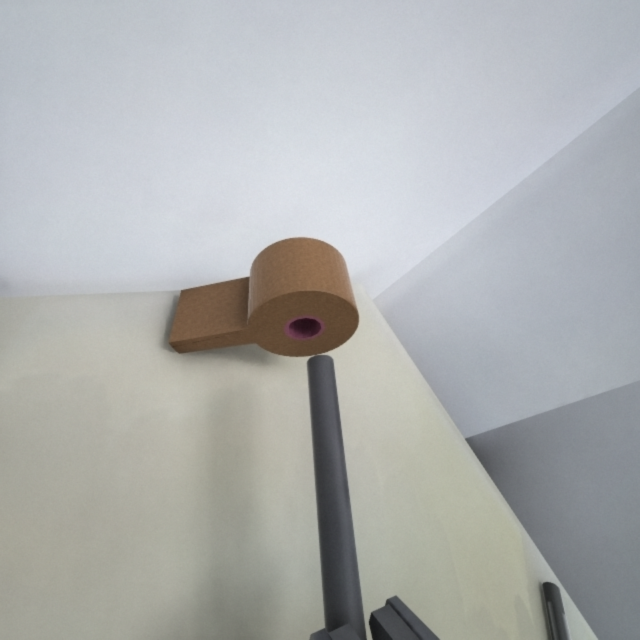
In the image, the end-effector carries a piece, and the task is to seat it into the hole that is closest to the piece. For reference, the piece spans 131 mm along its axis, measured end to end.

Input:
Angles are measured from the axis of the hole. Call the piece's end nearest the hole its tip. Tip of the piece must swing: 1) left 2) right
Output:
1
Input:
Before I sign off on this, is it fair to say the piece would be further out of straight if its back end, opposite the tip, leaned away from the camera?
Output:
Yes
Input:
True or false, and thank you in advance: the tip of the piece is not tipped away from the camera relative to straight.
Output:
True
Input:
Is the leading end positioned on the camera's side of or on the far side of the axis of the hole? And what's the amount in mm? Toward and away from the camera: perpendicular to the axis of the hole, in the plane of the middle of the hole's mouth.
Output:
camera's side, 5.3 mm
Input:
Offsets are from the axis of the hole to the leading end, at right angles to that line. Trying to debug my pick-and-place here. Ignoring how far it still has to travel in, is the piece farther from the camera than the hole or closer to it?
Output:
Closer
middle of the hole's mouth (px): [304, 328]
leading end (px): [319, 358]
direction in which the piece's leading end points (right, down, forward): [-0.09, -0.86, 0.50]
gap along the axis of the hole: 19.8 mm
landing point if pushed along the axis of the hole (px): [315, 320]
